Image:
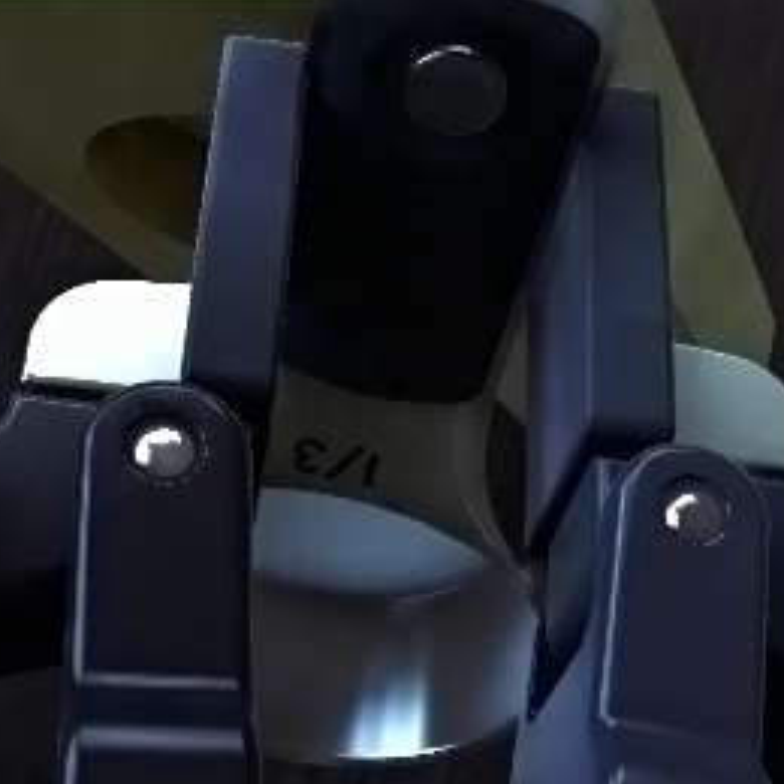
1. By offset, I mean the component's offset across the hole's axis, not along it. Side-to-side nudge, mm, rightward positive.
-13 mm

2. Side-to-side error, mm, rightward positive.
13 mm

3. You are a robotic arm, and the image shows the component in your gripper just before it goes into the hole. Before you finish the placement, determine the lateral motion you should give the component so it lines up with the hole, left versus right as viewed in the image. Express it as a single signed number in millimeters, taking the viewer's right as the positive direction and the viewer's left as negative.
-13 mm

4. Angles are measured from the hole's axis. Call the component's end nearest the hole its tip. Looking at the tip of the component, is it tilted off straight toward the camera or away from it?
Away

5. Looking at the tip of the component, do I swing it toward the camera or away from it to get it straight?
Toward
